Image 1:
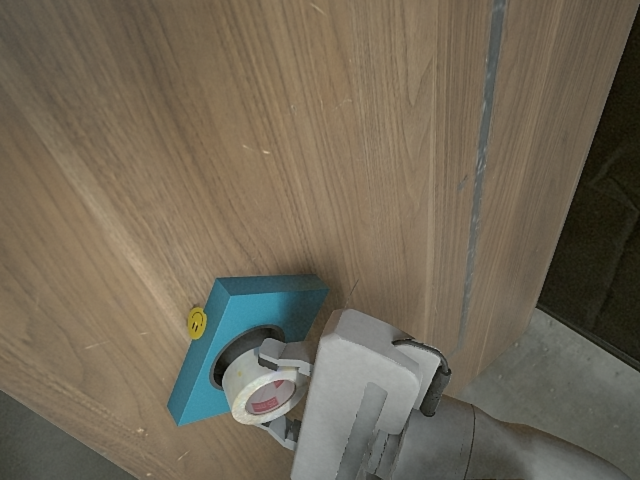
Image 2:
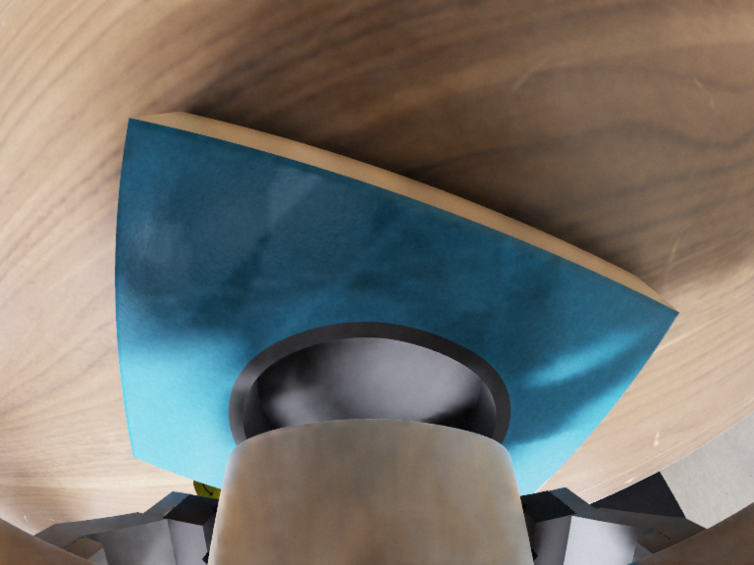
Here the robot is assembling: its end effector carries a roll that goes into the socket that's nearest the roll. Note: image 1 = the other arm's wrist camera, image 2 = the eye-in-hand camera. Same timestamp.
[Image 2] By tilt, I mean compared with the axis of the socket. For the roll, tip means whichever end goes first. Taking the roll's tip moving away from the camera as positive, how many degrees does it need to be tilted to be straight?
11°
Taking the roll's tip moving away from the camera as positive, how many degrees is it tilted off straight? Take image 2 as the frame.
-11°
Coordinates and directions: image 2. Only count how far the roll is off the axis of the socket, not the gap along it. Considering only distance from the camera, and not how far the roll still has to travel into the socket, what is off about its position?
It is too close to the camera
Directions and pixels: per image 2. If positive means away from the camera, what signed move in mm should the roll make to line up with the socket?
+1.1 mm
